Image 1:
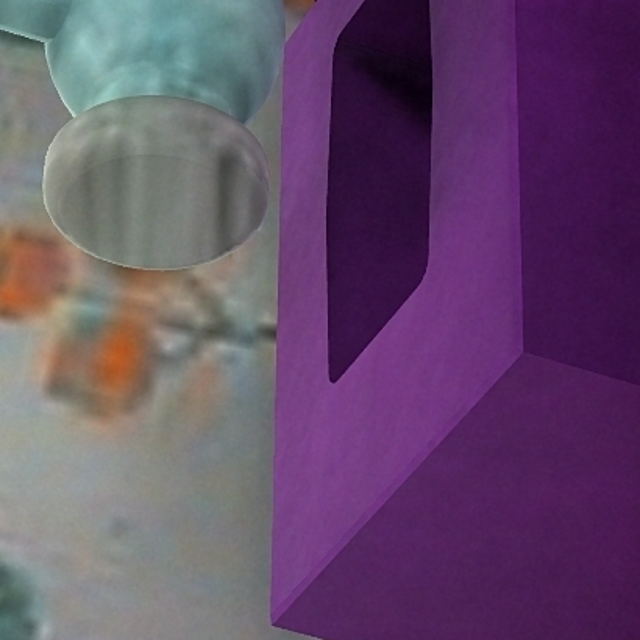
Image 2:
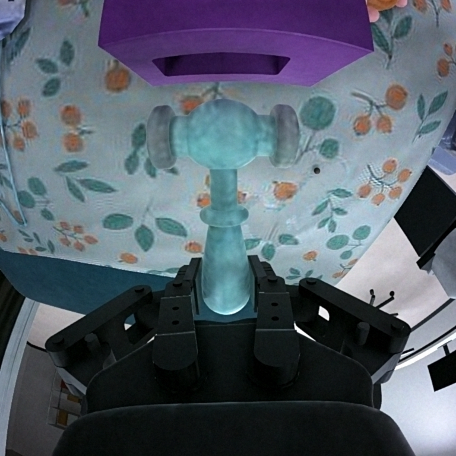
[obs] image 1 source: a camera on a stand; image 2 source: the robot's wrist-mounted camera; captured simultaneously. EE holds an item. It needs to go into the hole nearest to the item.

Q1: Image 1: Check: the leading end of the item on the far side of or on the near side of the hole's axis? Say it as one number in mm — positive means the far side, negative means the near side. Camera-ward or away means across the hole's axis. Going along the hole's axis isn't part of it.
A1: -10.0
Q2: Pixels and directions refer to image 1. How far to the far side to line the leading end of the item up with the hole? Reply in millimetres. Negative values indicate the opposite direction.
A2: 10.0
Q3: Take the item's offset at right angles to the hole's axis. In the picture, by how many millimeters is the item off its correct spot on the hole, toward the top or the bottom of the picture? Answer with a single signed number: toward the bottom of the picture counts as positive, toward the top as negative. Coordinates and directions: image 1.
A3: -8.4 mm
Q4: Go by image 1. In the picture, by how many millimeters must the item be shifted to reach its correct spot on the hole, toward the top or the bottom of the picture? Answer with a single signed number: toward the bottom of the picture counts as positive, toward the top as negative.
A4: +8.4 mm
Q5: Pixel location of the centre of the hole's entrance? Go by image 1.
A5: (378, 151)
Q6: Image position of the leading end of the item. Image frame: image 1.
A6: (273, 64)
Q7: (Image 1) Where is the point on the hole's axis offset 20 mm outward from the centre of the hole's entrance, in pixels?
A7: (265, 117)
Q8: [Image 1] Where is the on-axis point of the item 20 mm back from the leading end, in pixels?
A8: (156, 27)
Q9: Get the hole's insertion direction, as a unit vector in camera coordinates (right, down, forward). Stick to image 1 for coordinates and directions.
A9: [0.93, 0.26, 0.27]
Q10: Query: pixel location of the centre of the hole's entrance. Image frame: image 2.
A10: (221, 64)
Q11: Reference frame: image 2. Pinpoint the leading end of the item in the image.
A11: (222, 99)
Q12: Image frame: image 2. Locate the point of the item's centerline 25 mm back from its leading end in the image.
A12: (222, 146)
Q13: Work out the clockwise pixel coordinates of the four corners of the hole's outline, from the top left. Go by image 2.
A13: (149, 58), (293, 56), (276, 76), (166, 77)
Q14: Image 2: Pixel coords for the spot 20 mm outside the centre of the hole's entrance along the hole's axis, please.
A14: (221, 96)
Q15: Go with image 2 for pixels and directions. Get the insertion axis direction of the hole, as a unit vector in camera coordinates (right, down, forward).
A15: [-0.01, -0.94, -0.34]
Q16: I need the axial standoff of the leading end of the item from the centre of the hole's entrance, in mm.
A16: 24.6 mm
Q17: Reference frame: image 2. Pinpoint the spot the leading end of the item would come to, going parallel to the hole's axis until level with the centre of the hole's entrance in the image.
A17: (221, 56)
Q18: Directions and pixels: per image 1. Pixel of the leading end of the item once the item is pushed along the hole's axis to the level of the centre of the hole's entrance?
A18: (414, 107)
